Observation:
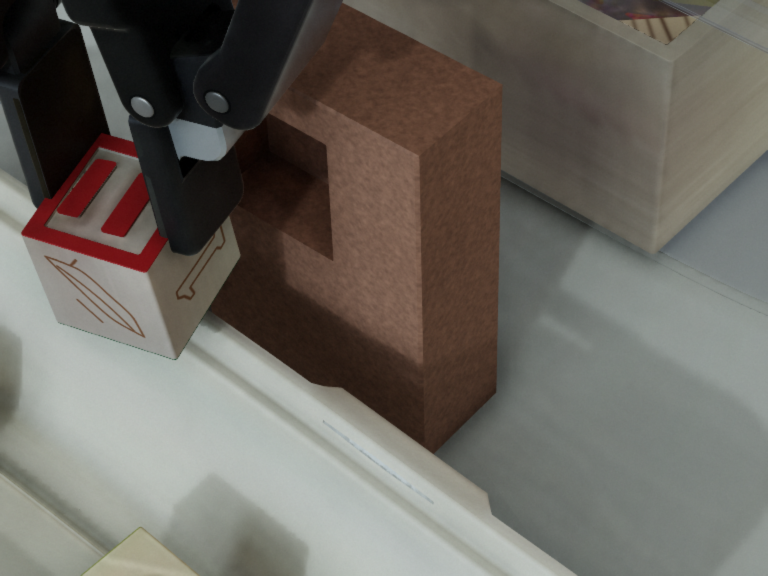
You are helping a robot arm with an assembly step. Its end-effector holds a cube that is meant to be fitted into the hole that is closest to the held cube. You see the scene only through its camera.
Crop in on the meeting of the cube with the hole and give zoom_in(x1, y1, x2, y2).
zoom_in(0, 0, 440, 440)
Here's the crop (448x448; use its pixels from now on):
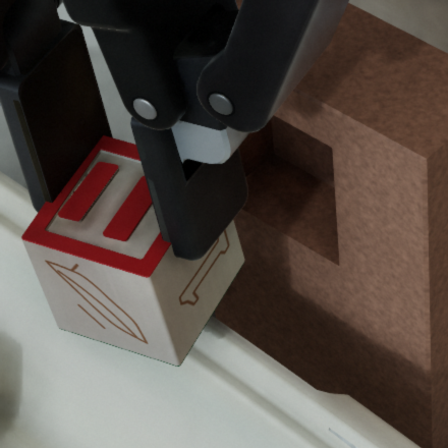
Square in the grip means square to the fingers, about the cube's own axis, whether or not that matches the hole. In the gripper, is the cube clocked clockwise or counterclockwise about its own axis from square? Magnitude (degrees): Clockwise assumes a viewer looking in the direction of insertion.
Clockwise, 2°
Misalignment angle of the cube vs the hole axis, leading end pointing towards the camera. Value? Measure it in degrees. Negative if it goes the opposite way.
-3
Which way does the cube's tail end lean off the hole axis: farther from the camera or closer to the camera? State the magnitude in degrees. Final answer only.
Closer, 3°
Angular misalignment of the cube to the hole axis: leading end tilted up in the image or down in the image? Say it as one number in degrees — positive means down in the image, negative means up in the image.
-16
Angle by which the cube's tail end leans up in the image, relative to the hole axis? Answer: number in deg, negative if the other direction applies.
-16
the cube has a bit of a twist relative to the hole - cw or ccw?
ccw
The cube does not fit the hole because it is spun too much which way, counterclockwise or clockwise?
counterclockwise
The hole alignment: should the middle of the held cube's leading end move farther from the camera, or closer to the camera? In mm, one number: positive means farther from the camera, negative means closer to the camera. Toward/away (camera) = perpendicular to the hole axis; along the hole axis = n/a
-0.9
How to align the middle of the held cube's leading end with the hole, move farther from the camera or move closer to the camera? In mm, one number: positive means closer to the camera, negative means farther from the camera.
0.9
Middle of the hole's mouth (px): (274, 173)
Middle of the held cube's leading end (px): (171, 197)
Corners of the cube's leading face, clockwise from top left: (93, 132), (220, 167), (246, 260), (126, 224)
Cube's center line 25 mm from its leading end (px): (112, 286)
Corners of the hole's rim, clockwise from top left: (207, 78), (332, 147), (339, 266), (221, 196)
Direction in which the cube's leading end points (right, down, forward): [0.42, -0.75, 0.52]
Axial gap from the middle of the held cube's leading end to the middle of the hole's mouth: 22.5 mm
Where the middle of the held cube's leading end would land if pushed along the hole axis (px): (243, 139)
